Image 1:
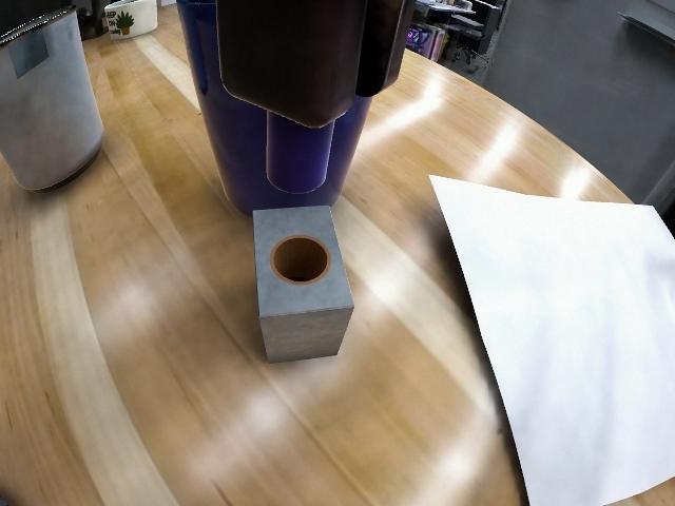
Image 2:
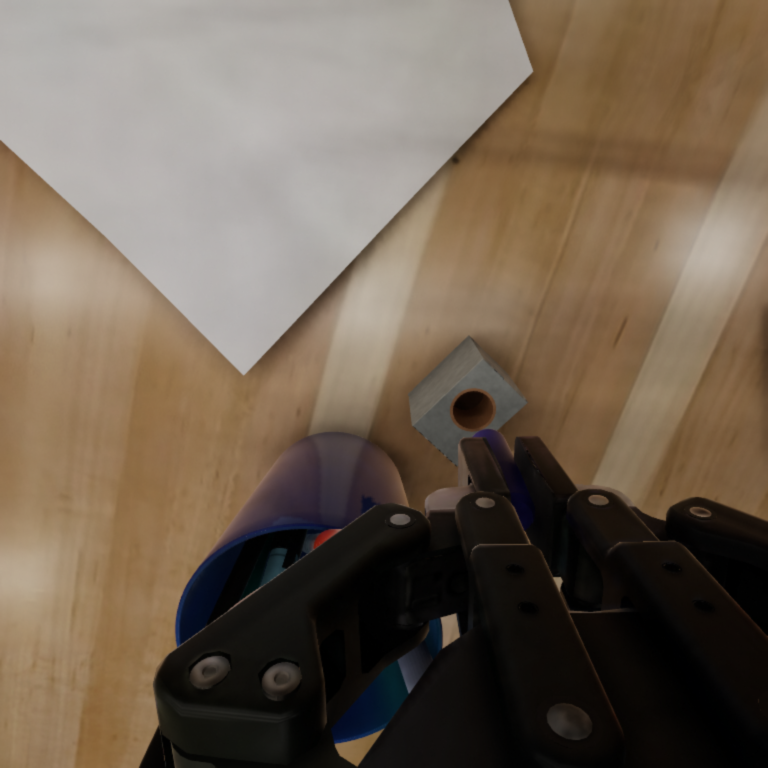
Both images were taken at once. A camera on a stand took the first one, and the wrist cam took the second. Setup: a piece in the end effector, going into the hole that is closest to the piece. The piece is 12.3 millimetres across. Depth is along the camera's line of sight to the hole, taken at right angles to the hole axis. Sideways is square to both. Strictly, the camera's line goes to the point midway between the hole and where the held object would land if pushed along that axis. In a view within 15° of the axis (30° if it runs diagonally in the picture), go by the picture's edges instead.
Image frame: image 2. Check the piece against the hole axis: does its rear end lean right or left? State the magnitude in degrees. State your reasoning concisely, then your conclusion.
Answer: Leading end at (487, 446)
10 mm back along its center line: (492, 458)
If it were straight, that would be at (492, 459)
The difference has a component of 0.3 px left
At about 3.29 px/mm, that's 0.3 / 3.29 = 0.1 mm
Its rear end leans asin(0.1 / 10) = 1° that way, so its leading end points right
=> Left, 1°
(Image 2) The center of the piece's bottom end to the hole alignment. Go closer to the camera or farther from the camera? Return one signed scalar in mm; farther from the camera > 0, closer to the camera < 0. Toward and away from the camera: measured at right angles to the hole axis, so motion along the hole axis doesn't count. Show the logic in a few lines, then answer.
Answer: Image 2: leading end at (487, 446), hole at (472, 410)
Image 1: leading end at (296, 175), hole at (300, 258)
Let g be the gap along the axis, d the offset away from image 2's camera, and s the offset to the right in image 2
s ≈ -0.2 mm
In image 2 it looks 12.4 mm out along the axis: 0.37 g + 0.93 d = 12.4
In image 1 it looks 17.4 mm out along the axis: 0.59 g + 0.18 d - 0.79 s = 17.4
Solving: g = 28.6 mm, d = 1.9 mm
=> -1.9
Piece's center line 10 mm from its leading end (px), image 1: (299, 135)
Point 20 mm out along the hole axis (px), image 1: (303, 206)
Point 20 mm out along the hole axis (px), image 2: (481, 430)
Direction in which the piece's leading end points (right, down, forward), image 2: [0.02, -0.28, 0.96]
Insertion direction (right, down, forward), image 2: [0.00, -0.30, 0.95]
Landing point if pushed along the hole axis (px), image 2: (474, 415)
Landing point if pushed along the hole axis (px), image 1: (293, 256)
